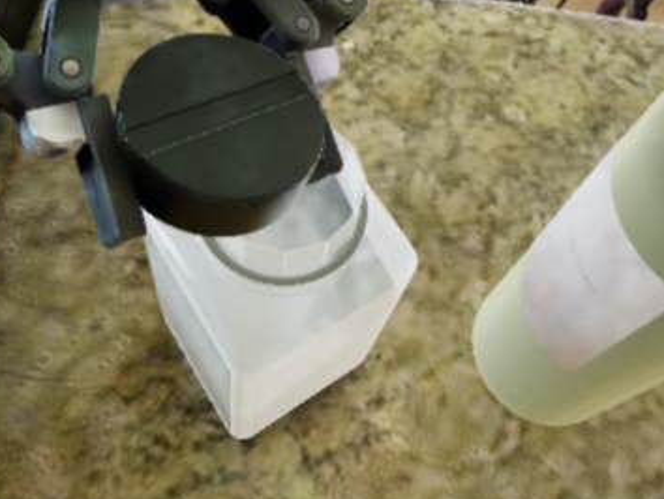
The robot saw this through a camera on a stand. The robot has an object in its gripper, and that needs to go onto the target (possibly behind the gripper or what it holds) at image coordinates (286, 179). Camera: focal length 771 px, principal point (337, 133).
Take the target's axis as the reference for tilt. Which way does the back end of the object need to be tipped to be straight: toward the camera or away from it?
The back end needs to be tipped toward the camera.
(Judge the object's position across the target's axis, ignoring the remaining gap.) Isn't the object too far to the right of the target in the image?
No
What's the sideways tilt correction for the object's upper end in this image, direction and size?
Left, 11.9°
